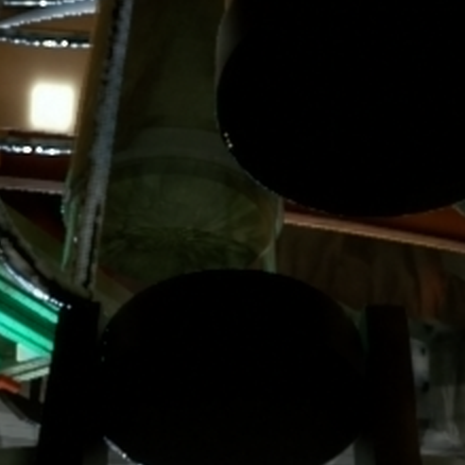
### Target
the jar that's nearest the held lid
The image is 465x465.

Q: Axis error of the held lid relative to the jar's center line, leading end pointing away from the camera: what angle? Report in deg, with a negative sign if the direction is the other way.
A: 13.8
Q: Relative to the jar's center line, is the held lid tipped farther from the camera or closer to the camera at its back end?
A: closer
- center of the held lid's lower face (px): (231, 361)
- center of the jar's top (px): (171, 235)
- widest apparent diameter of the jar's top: 193 px
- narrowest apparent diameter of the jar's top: 109 px
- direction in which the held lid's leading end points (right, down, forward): [0.05, -0.78, 0.62]
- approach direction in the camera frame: [0.04, -0.91, 0.41]
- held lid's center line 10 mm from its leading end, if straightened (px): (230, 416)
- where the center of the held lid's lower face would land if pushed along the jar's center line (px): (231, 232)
